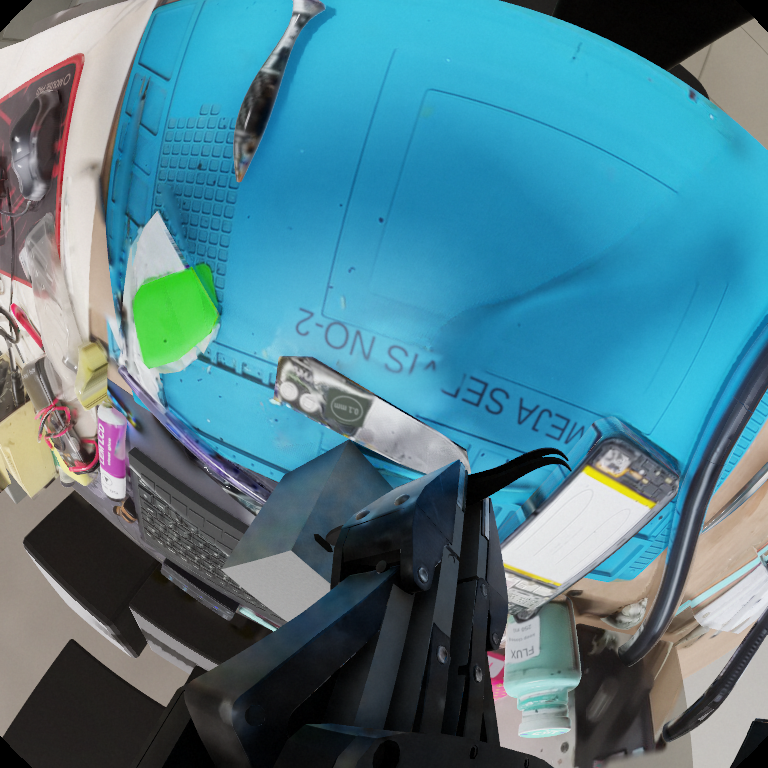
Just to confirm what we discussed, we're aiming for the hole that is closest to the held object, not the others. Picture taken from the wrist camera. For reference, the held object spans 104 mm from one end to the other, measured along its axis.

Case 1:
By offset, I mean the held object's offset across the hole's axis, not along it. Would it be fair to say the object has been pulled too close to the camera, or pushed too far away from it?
pushed

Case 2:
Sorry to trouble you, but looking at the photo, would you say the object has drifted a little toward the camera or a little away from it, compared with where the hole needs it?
away
